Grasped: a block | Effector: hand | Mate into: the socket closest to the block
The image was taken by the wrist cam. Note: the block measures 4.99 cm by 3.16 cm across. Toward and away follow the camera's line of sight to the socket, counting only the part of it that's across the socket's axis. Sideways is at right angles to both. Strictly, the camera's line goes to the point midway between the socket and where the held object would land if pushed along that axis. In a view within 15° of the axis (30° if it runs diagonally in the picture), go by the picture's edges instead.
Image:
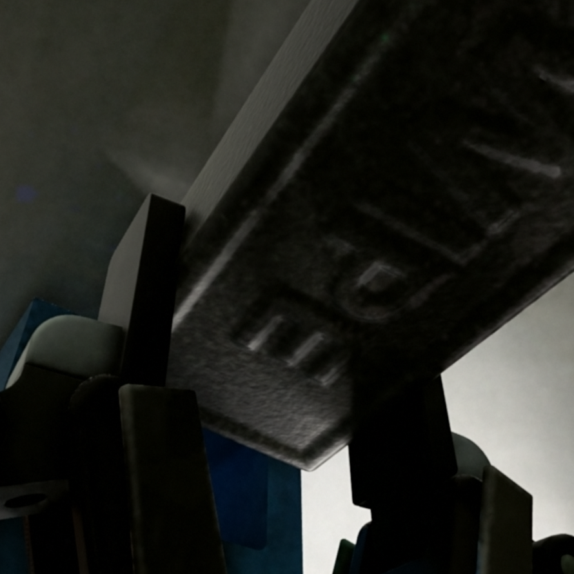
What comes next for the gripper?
Tilt the block's tail end 4° down in the image, pivoting on its leading end. Roll it 6° counterclockwise, as seen from its tail end. Shift the block 0.55 cm down in the image and 0.81 cm closer to the camera. Then guide it straight in.
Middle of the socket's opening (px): (172, 449)
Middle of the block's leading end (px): (218, 374)
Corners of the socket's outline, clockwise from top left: (80, 348), (268, 420), (266, 553), (44, 486)
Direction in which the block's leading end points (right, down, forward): [-0.49, 0.61, 0.63]
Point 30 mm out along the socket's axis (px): (244, 387)
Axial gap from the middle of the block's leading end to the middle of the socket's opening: 1.86 cm
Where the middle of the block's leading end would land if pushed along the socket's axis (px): (177, 411)
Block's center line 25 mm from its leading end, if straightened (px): (284, 313)
